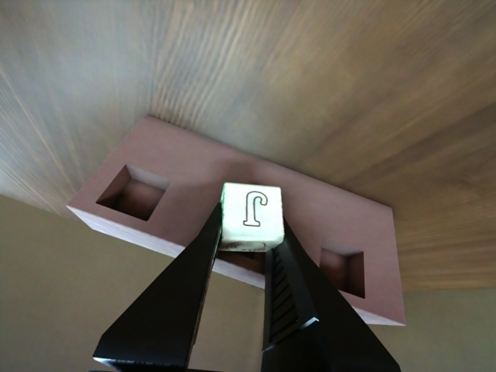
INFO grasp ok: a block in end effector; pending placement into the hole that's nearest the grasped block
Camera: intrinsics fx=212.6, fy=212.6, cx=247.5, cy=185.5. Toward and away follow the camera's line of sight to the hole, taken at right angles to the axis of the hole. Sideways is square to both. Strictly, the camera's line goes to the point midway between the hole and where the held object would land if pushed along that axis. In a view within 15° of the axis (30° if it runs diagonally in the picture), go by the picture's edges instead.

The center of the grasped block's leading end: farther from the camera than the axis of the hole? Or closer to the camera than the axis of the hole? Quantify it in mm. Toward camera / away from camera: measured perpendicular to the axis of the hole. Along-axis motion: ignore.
0 mm
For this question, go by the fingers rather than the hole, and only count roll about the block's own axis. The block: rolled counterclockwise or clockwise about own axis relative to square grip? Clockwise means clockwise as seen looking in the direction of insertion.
counterclockwise
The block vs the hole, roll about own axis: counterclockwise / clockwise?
counterclockwise
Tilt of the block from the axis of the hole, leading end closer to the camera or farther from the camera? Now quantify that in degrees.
4° farther
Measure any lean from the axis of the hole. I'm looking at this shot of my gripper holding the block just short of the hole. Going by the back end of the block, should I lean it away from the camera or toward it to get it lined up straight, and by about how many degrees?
Away from the camera, 4°
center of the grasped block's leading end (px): [243, 226]
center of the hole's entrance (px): [241, 229]
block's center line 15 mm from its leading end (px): [248, 219]
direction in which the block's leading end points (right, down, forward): [-0.20, 0.45, 0.87]
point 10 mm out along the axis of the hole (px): [245, 223]
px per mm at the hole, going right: 1.6
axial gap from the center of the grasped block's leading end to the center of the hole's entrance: 4 mm
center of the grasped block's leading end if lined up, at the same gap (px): [243, 227]
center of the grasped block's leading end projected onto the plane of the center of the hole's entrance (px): [241, 229]
